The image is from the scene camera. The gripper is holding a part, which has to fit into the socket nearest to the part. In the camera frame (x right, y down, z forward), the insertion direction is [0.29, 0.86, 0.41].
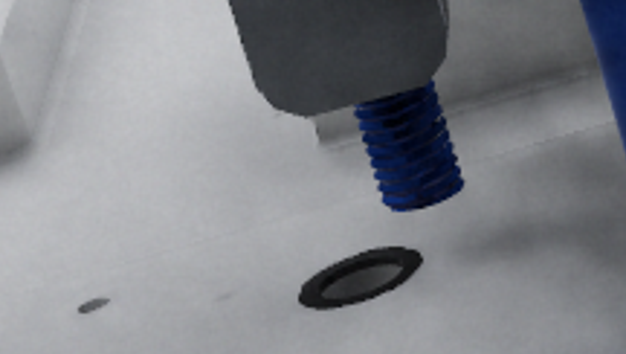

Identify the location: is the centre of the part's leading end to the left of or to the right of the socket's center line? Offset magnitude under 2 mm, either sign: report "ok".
Right

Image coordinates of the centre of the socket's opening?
(360,277)

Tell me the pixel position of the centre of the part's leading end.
(423,194)

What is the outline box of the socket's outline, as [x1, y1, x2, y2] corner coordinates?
[317, 256, 403, 298]

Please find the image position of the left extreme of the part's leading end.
(382,208)

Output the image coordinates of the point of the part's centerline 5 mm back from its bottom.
(408,147)

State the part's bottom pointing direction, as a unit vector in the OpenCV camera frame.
[0.28, 0.88, 0.39]

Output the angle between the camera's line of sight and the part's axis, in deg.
72°

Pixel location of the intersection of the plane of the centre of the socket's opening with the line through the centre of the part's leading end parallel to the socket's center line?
(443,253)
